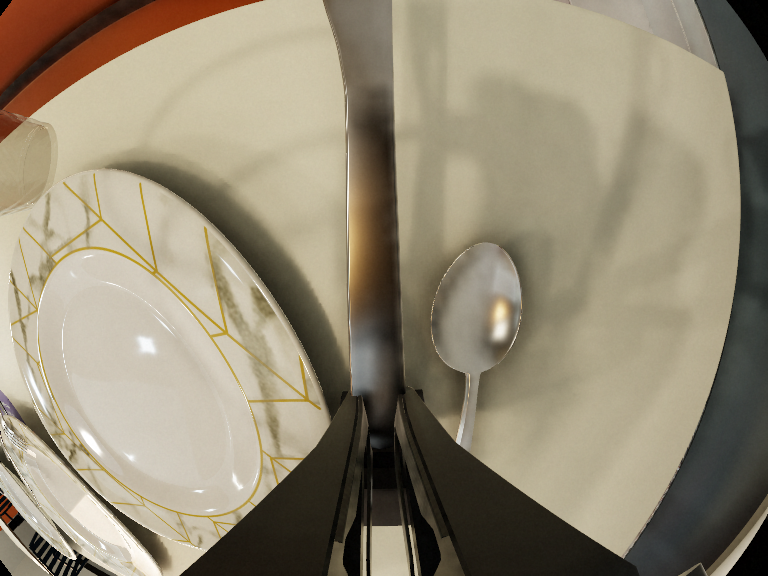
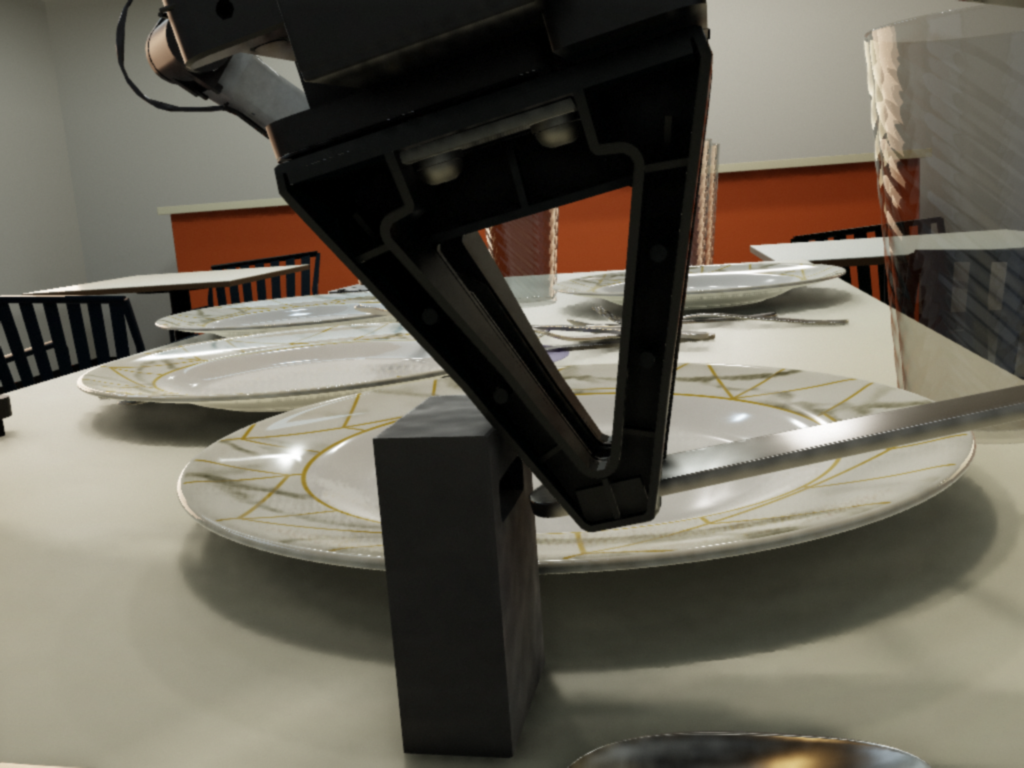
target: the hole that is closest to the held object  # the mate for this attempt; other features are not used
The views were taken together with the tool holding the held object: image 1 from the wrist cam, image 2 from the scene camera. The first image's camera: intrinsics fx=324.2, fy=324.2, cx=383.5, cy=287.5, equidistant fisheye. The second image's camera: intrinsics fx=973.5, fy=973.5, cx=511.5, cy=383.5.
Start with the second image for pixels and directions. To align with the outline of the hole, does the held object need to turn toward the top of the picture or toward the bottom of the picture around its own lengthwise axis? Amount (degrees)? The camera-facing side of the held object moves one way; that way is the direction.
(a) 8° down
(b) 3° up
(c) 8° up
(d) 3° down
b
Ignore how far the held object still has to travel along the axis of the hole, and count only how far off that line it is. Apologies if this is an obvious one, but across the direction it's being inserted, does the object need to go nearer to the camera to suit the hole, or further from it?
nearer
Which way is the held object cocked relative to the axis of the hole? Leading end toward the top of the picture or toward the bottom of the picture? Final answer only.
Down
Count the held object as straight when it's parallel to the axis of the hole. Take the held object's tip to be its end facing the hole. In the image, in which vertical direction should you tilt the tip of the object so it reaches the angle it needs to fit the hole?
Up
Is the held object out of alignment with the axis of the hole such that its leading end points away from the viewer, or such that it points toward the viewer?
Away
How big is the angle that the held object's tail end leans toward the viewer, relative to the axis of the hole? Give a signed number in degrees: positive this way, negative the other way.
4
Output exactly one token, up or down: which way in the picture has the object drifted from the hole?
down
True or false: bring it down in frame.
False
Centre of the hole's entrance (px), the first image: (386, 459)
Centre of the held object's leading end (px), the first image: (380, 445)
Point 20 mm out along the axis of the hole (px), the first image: (384, 412)
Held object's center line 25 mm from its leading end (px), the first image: (377, 393)
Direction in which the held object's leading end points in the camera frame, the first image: [0.03, 0.91, 0.42]
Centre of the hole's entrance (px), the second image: (512, 485)
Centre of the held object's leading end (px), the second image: (531, 501)
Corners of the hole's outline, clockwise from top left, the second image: (521, 449), (524, 489), (501, 525), (498, 481)
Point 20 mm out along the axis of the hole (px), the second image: (618, 484)
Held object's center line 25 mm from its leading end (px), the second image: (661, 475)
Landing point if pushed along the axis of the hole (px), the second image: (515, 502)
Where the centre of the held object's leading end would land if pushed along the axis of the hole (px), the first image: (381, 452)
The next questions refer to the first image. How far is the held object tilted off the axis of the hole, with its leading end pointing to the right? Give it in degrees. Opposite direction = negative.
0
